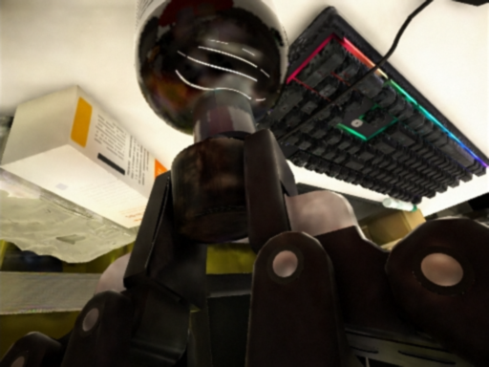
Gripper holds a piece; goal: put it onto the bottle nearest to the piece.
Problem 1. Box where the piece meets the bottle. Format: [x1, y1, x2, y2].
[140, 90, 300, 250]
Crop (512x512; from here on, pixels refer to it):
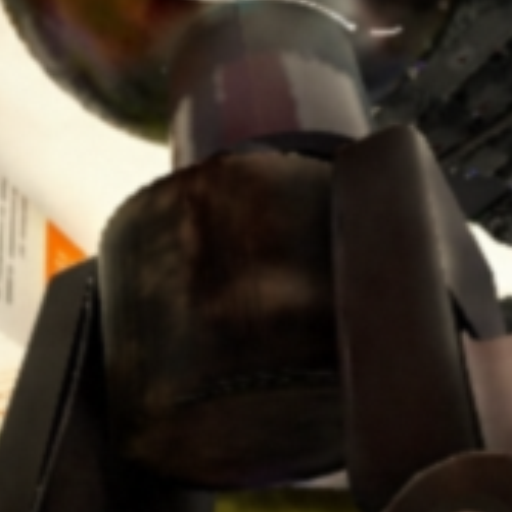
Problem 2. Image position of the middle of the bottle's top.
(284, 202)
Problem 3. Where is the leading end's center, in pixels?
(244, 242)
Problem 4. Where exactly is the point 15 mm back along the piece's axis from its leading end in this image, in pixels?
(265, 385)
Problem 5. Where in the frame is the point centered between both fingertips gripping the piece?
(267, 262)
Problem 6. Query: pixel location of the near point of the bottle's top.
(275, 131)
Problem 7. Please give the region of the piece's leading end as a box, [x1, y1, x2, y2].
[97, 150, 384, 312]
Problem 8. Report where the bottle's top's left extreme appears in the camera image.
(173, 219)
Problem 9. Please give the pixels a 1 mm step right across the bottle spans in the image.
9.9
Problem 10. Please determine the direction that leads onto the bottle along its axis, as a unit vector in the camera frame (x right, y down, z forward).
[-0.17, -0.87, 0.47]
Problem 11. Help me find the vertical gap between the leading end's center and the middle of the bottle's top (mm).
5.9
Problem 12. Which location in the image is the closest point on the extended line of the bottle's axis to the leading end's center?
(292, 251)
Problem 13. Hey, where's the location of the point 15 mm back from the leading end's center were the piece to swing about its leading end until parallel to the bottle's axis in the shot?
(265, 386)
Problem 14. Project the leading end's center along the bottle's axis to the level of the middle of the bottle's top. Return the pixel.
(237, 192)
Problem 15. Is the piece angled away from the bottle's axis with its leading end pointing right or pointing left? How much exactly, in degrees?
0.1° left
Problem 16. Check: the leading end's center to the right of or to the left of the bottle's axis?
Left
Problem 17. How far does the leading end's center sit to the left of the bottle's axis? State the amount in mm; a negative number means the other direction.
4.5
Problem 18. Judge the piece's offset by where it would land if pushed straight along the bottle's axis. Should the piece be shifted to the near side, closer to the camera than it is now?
No
